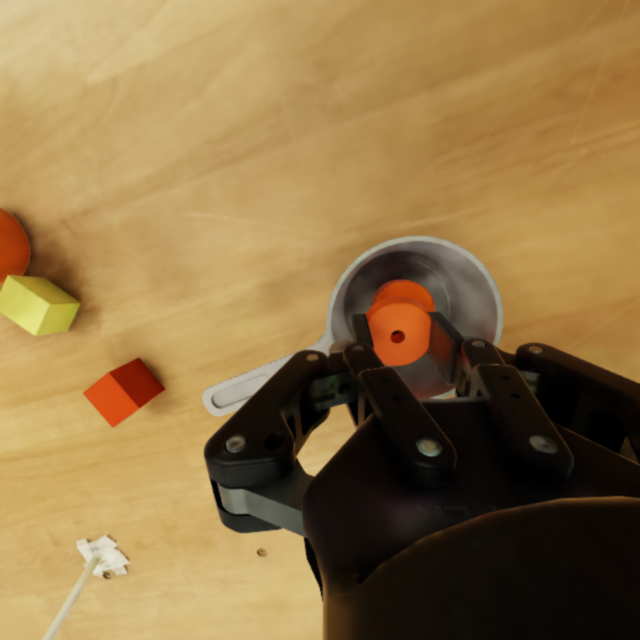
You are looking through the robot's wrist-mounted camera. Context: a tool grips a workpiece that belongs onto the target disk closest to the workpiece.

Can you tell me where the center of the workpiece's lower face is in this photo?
(394, 327)

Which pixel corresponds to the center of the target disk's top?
(403, 311)

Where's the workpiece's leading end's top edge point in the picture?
(397, 295)

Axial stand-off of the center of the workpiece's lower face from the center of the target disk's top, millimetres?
Can't tell exactly when looking along the axis: about 8 to 29 mm. A side view would settle it.

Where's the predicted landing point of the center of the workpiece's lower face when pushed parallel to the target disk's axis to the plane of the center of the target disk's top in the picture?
(389, 318)

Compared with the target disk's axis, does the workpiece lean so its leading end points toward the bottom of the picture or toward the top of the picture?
Up

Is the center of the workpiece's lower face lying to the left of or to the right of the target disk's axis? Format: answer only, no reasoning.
Left

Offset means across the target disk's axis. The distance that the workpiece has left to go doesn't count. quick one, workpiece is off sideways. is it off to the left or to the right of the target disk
to the left

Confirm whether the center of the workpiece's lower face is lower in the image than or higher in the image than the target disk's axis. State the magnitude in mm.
4.7 mm lower
